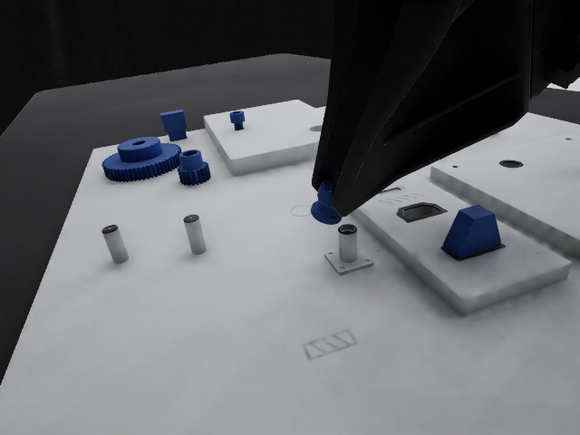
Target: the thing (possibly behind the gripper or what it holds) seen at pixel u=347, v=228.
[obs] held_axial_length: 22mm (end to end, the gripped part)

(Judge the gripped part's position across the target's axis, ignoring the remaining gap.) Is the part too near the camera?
No

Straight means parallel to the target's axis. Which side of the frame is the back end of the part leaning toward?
Right

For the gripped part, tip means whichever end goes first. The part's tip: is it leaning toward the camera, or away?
away

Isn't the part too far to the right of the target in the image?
No
